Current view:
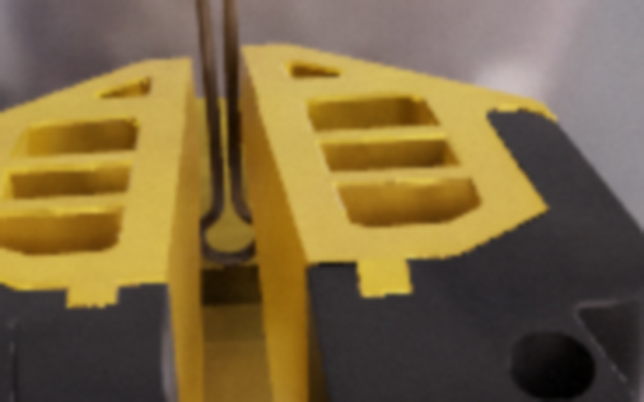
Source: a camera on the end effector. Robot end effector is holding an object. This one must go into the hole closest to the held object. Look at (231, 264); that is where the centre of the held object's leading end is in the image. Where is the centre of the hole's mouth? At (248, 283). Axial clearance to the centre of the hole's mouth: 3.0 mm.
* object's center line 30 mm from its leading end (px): (218, 40)
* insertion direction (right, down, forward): [0.09, 0.75, 0.66]
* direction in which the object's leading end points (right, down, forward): [0.09, 0.84, 0.54]
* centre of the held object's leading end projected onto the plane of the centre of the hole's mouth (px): (232, 281)
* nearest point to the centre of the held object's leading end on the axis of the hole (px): (247, 266)
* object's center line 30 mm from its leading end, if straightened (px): (220, 69)
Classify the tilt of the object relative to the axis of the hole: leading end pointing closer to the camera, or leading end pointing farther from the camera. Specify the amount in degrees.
closer, 9°
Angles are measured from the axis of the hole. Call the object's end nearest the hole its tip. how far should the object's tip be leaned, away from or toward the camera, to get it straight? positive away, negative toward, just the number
+9°
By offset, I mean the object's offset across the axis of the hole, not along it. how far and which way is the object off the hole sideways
2 mm left
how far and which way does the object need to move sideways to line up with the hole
2 mm right
